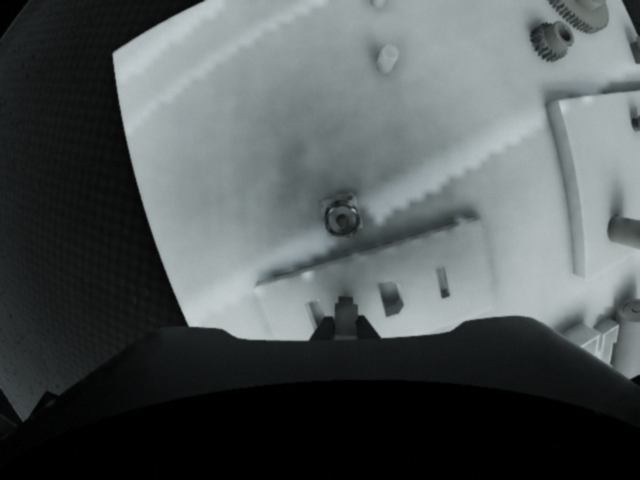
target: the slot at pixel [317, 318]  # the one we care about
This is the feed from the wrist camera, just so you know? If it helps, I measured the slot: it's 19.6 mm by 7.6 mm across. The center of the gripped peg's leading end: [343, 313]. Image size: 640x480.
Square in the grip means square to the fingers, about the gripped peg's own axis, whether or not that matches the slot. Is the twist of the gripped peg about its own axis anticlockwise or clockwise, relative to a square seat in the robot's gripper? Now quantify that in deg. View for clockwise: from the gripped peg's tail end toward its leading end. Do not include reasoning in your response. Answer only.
clockwise, 6°
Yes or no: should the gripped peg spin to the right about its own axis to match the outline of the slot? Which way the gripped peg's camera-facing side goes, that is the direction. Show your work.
Across its leading end, its midline runs from [336, 312] to [350, 313]
Matched to the slot, that would run from [337, 315] to [350, 311]
So it's rolled about 21° to the right
Final answer: no
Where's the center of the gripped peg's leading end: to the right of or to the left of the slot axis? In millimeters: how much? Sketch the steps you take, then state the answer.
Leading end at [343, 313], slot at [317, 318]
Gap along the axis ≈ 1.5 mm
Pushed straight in, it lands at [343, 312]
Its miss has a component of 25.9 px to the right
Scale that way ≈ 2.05 px/mm
Offset = 25.9 / 2.05 = 12.6 mm
Final answer: right, 12.6 mm
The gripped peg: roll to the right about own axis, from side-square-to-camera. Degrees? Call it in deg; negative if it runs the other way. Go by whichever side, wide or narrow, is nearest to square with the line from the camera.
7
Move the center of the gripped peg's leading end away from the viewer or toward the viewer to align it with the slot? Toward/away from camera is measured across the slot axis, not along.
away
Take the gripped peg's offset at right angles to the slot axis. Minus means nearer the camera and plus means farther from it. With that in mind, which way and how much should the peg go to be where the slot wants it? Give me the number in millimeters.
+4.1 mm
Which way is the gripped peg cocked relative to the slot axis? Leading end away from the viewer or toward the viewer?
toward
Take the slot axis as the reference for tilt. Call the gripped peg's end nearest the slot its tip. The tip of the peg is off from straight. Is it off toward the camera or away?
toward
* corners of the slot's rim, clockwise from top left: [304, 303], [319, 299], [330, 333], [316, 337]
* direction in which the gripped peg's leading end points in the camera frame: [0.05, -0.30, 0.95]
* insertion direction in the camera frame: [0.05, -0.18, 0.98]
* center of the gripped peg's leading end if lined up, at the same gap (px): [317, 320]
